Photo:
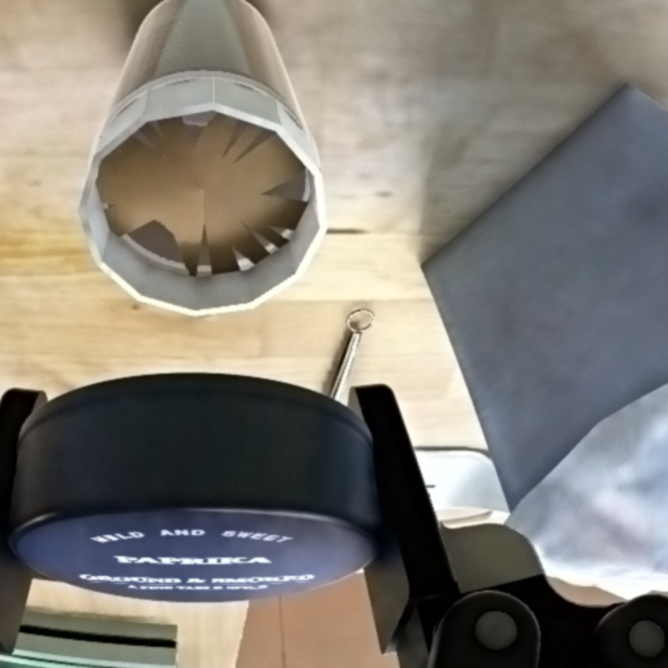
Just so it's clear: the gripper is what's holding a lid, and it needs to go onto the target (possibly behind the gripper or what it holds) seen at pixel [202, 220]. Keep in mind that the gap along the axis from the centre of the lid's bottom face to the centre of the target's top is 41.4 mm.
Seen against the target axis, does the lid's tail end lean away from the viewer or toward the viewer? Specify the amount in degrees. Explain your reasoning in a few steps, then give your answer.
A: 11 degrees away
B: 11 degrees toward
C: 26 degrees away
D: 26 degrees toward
If it were straight, the lid would be seen about 55° from end-on
It's seen about 66° from end-on
Its tail end leans 66 - 55 = 11° away from the viewer, so its leading end points toward the viewer
Answer: A

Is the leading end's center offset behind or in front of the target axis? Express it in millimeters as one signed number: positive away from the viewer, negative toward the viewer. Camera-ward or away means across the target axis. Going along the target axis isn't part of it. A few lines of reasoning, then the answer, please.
Leading end at (195, 464), target at (202, 220)
Gap along the axis ≈ 41.4 mm
Pushed straight on, it lands at (200, 290)
Its miss has a component of 69.5 px away from the viewer
Scale that way ≈ 4.31 px/mm
Offset = 69.5 / 4.31 = 16.1 mm
Answer: 16.1
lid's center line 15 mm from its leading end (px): (194, 560)
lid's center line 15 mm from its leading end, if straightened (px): (193, 552)
